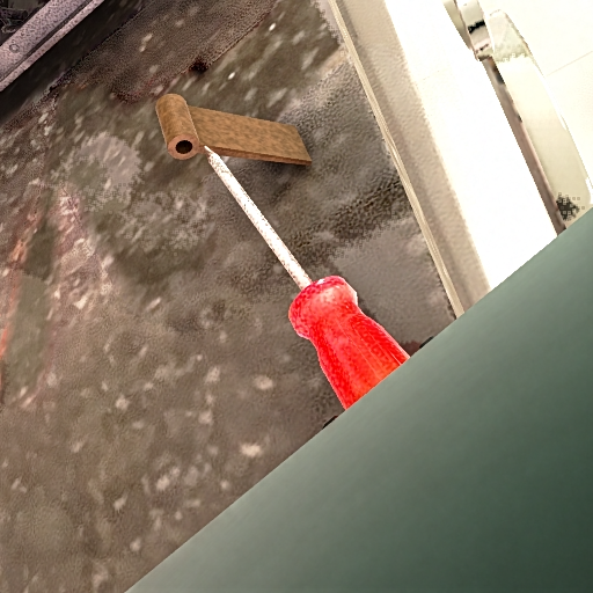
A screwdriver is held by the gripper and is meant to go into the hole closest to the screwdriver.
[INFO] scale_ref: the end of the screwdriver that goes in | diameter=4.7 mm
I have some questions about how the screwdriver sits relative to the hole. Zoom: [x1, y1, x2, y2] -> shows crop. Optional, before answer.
[120, 100, 240, 220]
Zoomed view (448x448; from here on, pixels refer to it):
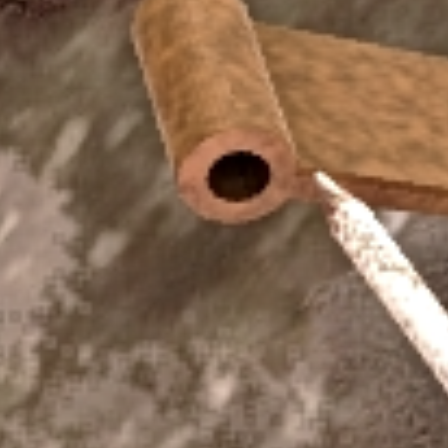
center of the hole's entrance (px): [238, 176]
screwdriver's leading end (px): [317, 177]
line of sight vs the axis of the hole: 43 degrees
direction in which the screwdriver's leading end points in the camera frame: [-0.50, -0.71, 0.51]
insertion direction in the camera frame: [-0.32, -0.81, 0.49]
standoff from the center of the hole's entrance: 0.001 m
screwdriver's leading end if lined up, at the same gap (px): [241, 185]
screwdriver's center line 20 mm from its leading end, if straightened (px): [361, 301]
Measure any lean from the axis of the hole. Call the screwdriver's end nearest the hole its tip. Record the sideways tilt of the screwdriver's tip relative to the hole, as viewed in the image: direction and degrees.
Left, 12°
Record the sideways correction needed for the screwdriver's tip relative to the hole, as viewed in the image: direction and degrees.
Right, 12°
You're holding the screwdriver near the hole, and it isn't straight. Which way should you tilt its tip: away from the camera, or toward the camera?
toward
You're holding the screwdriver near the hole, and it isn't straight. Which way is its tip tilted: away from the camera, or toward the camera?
away
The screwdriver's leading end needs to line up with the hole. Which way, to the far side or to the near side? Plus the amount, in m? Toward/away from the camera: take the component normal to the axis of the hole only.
0.002 m to the near side
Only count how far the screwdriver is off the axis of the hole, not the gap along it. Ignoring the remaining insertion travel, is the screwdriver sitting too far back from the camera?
Yes.
